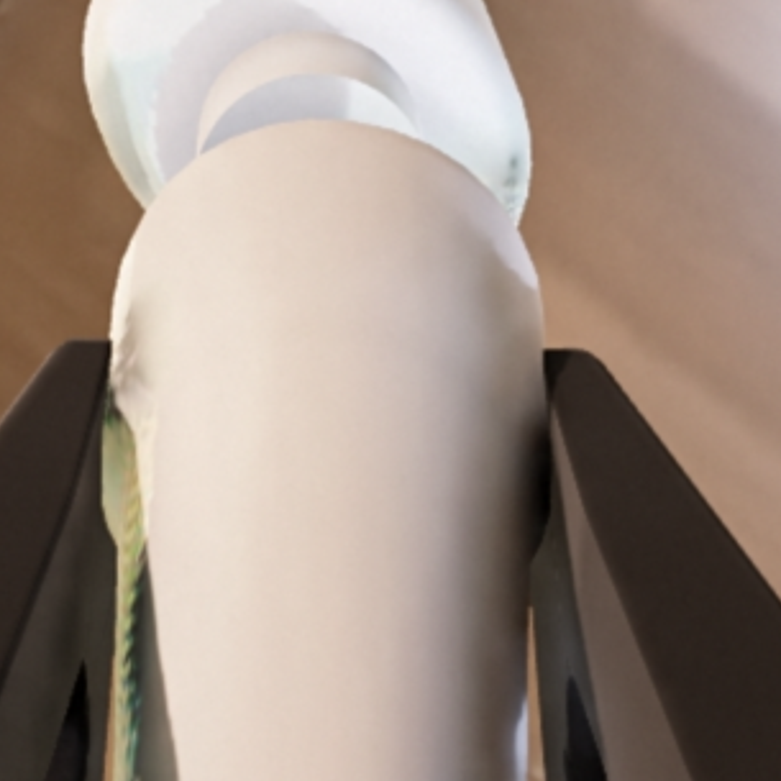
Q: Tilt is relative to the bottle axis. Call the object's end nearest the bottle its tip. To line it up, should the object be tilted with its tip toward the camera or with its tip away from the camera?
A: Tilt it 9° with its tip away from the camera.

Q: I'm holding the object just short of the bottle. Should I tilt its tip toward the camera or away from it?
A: Away from the camera.

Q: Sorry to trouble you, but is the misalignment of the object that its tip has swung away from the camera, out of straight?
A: No

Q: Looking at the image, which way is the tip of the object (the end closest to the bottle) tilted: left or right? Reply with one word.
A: right
